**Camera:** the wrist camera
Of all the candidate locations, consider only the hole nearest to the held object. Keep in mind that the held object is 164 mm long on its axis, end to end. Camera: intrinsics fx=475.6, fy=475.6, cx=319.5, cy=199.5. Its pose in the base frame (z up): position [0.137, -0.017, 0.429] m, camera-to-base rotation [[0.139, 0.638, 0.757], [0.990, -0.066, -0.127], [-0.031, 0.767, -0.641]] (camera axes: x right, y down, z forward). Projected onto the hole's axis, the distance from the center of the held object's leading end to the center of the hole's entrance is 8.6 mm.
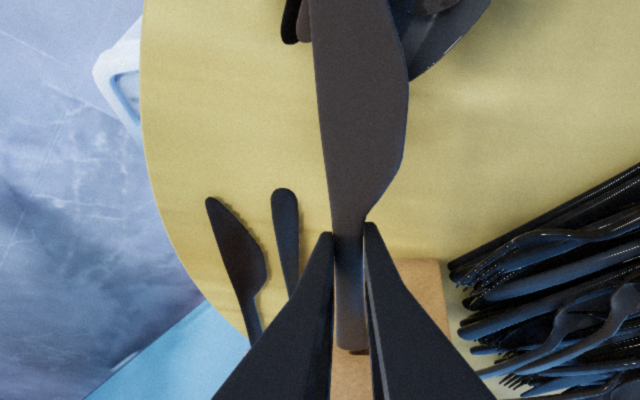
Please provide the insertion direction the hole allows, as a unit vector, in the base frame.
[1.00, -0.07, 0.00]

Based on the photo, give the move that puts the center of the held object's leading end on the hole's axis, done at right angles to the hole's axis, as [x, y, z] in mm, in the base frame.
[0.4, 5.2, -2.0]

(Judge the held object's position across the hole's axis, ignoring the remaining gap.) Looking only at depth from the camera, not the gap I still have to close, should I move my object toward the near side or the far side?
Toward the far side.

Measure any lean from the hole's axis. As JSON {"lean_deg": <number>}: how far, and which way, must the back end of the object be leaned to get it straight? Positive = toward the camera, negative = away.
{"lean_deg": 4}

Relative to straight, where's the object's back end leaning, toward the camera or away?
It's leaning away from the camera.

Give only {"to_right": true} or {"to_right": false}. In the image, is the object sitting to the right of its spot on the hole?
{"to_right": false}

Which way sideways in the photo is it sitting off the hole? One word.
left

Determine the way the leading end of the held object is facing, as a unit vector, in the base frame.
[1.00, -0.07, 0.07]

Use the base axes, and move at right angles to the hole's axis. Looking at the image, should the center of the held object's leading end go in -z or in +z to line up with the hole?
-z

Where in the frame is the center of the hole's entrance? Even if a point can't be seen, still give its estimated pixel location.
[365, 349]

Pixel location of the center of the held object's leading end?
[352, 346]

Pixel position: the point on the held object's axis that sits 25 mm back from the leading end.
[351, 314]

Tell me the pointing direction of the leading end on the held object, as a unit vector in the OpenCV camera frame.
[0.07, 0.69, 0.72]

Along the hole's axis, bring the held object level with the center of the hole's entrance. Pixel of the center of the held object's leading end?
[353, 354]
